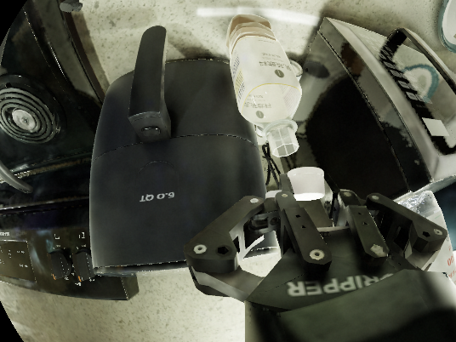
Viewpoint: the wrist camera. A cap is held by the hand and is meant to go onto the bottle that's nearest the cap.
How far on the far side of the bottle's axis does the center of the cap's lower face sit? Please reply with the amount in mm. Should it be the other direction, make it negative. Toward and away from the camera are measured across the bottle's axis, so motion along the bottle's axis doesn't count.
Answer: -1

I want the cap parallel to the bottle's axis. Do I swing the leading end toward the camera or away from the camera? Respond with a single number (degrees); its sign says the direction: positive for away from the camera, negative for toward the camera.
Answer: 1
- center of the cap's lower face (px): (305, 173)
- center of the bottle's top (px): (285, 150)
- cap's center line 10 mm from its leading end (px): (306, 185)
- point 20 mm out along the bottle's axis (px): (291, 171)
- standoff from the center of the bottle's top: 25 mm
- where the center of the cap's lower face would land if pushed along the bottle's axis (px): (296, 146)
